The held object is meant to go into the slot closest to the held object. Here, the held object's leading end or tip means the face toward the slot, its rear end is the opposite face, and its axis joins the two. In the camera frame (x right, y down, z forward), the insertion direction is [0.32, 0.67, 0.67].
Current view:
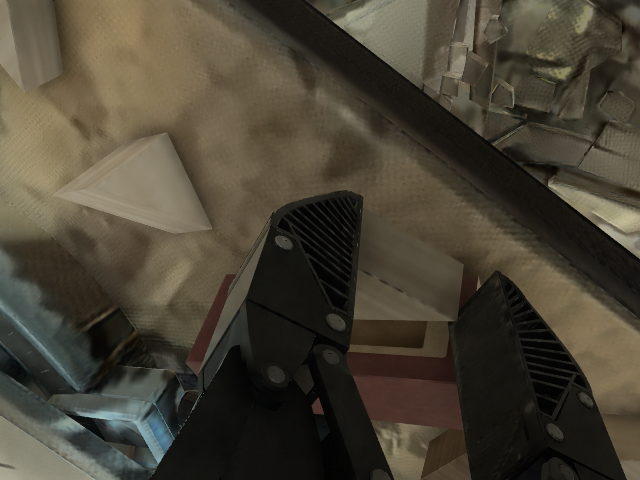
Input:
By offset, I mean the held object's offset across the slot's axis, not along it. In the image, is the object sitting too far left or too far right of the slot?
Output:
Right
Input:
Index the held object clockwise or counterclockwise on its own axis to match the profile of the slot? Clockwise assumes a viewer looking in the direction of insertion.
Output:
clockwise
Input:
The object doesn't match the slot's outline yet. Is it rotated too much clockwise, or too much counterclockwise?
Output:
It's rotated too much counterclockwise.
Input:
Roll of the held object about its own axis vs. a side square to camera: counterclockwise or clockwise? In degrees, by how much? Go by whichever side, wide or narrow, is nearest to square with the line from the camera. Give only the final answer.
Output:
clockwise, 29°
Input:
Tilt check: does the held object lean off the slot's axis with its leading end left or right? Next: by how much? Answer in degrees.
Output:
left, 2°
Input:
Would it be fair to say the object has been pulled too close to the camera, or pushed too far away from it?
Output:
pulled
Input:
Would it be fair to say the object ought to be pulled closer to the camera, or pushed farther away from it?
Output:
pushed
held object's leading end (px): (357, 291)
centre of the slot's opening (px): (337, 314)
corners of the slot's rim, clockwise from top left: (267, 286), (433, 288), (422, 348), (246, 338)
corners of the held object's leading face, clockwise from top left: (275, 267), (463, 264), (457, 321), (256, 318)
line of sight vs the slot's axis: 41°
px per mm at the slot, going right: 2.5
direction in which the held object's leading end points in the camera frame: [0.30, 0.70, 0.65]
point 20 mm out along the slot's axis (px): (321, 283)
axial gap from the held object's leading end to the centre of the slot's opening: 27.1 mm
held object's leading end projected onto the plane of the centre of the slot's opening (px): (376, 335)
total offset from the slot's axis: 20.7 mm
